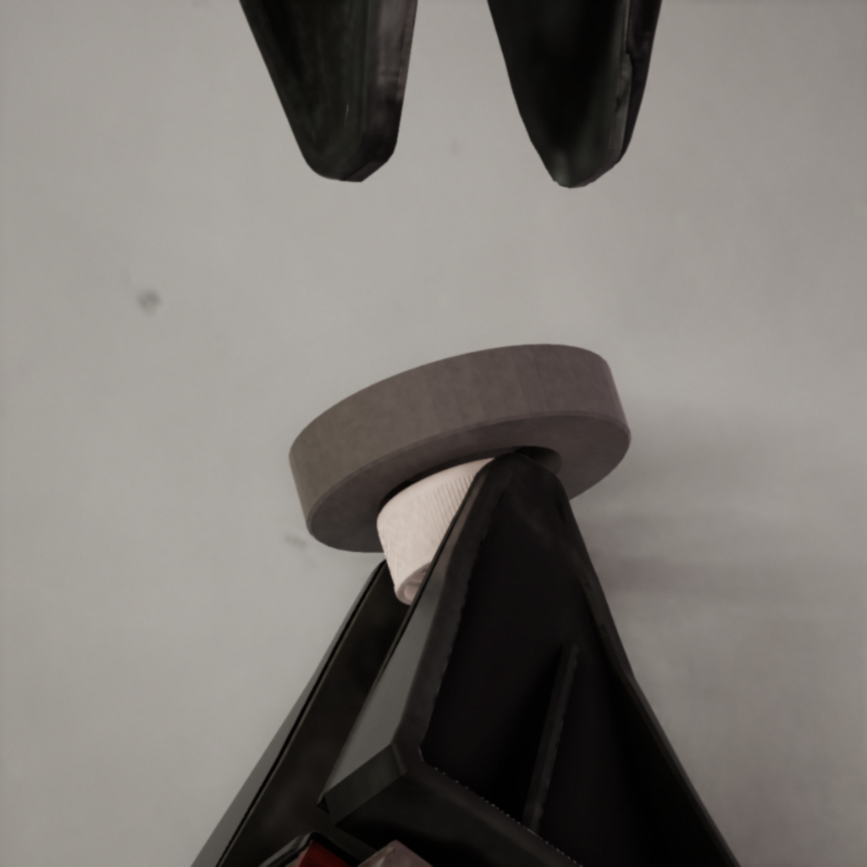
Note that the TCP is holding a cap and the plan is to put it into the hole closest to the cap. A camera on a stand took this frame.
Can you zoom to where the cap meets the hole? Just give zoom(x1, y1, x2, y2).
zoom(330, 290, 690, 650)
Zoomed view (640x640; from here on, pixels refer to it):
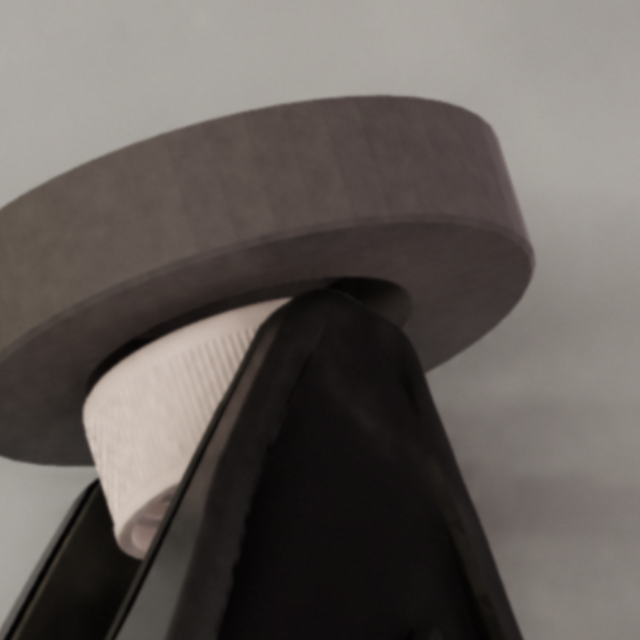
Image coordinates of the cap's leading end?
(226, 359)
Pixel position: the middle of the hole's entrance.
(249, 349)
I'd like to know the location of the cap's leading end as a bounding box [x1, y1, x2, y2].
[78, 289, 373, 427]
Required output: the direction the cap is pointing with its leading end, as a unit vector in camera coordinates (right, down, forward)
[-0.30, -0.89, 0.34]
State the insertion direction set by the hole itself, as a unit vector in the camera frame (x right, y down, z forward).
[-0.26, -0.90, 0.34]
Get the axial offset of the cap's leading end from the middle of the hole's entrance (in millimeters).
1.9 mm
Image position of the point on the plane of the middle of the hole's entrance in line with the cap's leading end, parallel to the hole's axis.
(221, 341)
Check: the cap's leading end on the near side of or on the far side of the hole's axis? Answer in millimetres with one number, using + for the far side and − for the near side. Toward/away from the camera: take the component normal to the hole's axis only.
-4.5
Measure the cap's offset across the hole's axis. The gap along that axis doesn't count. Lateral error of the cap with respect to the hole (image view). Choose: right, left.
Left
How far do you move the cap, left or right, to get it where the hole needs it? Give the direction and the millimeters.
2.4 mm right
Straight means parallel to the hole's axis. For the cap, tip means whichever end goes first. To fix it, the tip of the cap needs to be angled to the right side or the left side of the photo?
It needs to be angled to the right side.
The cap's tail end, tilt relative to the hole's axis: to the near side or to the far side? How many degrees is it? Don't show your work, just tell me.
0°
